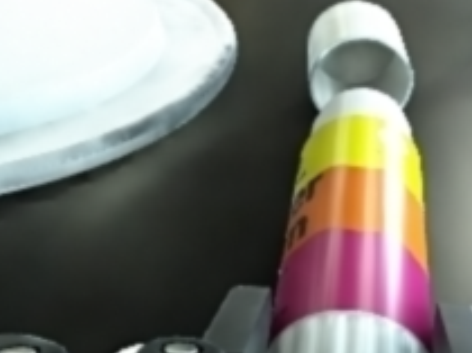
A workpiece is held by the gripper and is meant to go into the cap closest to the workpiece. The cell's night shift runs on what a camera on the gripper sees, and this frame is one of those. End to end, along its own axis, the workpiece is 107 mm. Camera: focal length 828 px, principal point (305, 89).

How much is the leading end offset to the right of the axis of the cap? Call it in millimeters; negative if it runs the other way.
-2.0

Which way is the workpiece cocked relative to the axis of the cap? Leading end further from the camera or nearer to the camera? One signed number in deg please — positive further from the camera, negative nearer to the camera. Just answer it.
+1

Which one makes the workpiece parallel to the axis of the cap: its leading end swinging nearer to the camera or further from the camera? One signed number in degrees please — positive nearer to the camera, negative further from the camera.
+1

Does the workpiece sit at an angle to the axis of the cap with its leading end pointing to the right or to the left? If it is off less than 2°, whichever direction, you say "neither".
Right

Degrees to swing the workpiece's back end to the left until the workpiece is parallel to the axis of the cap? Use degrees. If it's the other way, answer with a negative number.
-6

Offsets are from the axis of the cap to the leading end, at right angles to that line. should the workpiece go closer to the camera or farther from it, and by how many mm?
closer to the camera, 1.3 mm

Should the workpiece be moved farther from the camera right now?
No

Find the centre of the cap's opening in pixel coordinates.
(361, 83)

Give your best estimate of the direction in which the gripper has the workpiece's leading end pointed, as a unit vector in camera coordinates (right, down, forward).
[0.09, -0.44, 0.89]

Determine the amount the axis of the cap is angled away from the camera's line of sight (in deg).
26°

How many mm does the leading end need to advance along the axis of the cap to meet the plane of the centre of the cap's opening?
24.0 mm

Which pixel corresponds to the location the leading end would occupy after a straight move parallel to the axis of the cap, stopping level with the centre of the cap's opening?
(355, 88)
